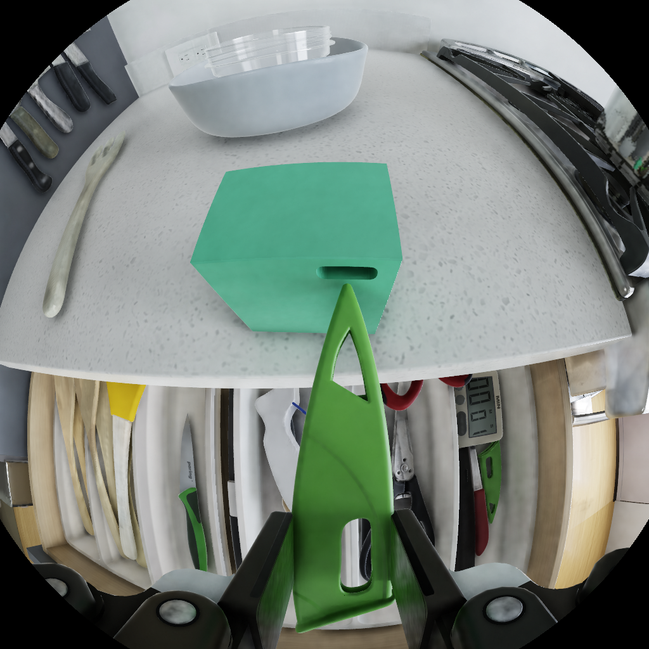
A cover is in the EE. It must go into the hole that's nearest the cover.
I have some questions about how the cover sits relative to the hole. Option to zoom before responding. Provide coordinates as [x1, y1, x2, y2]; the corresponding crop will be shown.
[210, 130, 500, 420]
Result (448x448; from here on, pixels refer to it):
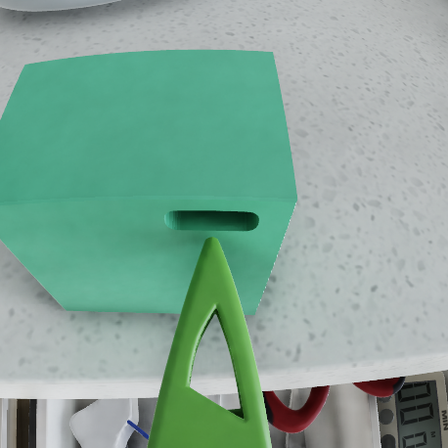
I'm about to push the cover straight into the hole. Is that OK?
No. Swing the cover's back end 3° to the near side, pivoting on its leading end. Move the cover 5 mm to the near side. Then slide it straight in.
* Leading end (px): [212, 241]
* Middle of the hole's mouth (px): [211, 221]
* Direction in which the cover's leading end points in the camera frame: [0.05, -0.96, 0.29]
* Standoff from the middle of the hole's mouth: 1 mm
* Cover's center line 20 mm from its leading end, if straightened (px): [210, 354]
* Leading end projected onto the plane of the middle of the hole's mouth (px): [212, 235]
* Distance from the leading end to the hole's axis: 5 mm
